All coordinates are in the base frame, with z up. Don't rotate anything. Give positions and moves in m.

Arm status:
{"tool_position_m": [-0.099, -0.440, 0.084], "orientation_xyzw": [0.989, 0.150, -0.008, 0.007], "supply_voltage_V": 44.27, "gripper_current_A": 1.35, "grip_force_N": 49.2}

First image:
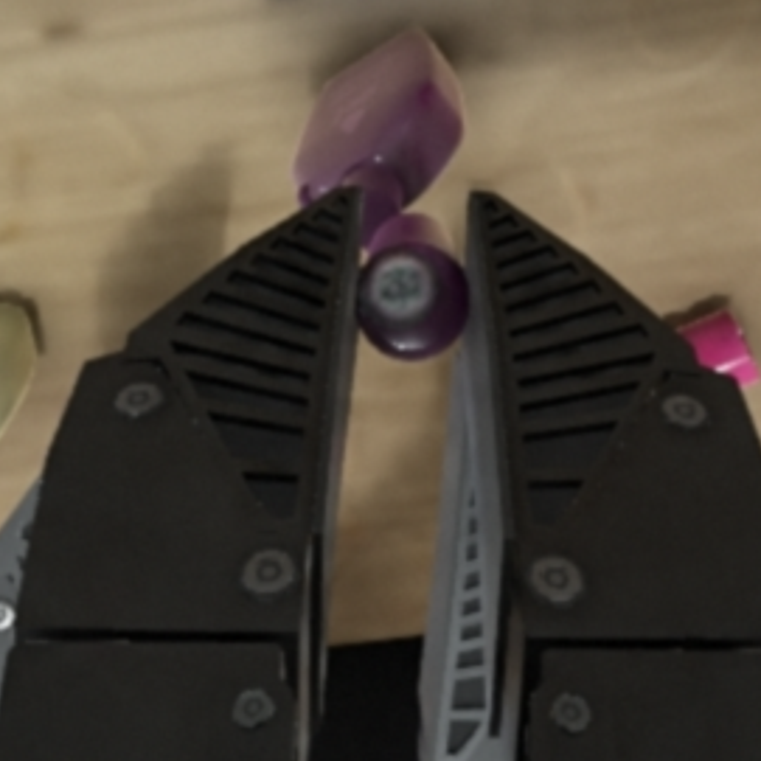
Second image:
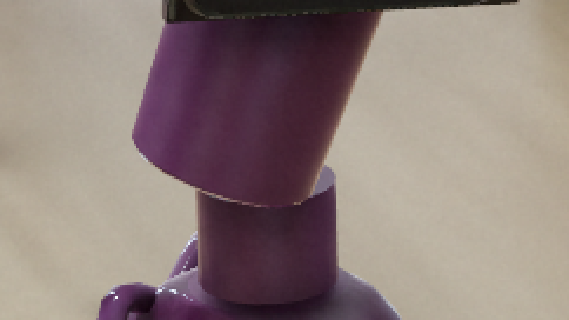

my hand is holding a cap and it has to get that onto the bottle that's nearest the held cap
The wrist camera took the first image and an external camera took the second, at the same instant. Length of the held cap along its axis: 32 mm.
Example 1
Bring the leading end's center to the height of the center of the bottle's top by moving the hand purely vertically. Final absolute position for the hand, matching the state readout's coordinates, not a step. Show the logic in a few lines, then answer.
Now at [-0.099, -0.440, 0.084]
Move by [0.000, 0.000, -0.004]
x: -0.099 + 0.000 = -0.099
y: -0.440 + 0.000 = -0.440
z: 0.084 - 0.004 = 0.080
Answer: [-0.099, -0.440, 0.080]
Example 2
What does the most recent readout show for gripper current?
1.35 A
